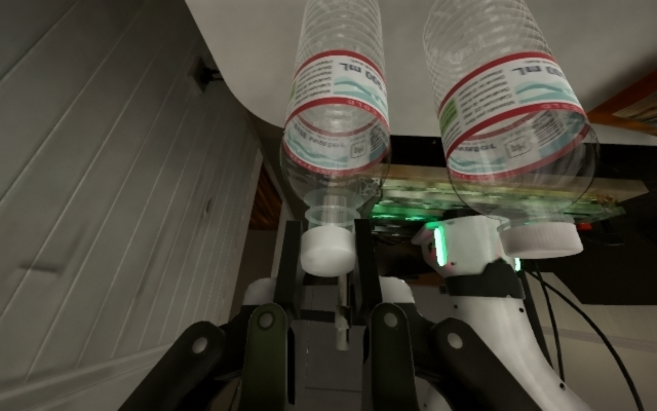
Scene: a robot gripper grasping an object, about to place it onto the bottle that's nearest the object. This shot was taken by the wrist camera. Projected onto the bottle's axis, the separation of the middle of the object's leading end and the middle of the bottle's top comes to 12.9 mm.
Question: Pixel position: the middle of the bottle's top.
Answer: [332, 218]

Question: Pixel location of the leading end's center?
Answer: [328, 243]

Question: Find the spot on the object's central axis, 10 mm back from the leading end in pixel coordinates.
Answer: [328, 261]

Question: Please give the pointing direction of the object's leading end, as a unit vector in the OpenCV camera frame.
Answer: [0.00, -0.72, 0.70]

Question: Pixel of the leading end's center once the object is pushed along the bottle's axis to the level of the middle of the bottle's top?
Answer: [329, 218]

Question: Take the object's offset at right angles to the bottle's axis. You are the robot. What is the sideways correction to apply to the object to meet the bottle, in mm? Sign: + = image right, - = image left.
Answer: +2 mm

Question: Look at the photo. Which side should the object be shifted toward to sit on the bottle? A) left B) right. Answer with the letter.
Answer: B

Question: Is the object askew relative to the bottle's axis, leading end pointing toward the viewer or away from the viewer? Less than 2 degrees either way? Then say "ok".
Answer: Away

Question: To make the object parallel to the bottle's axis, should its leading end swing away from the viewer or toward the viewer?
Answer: Toward

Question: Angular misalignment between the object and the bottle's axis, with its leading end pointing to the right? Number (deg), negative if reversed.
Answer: -3
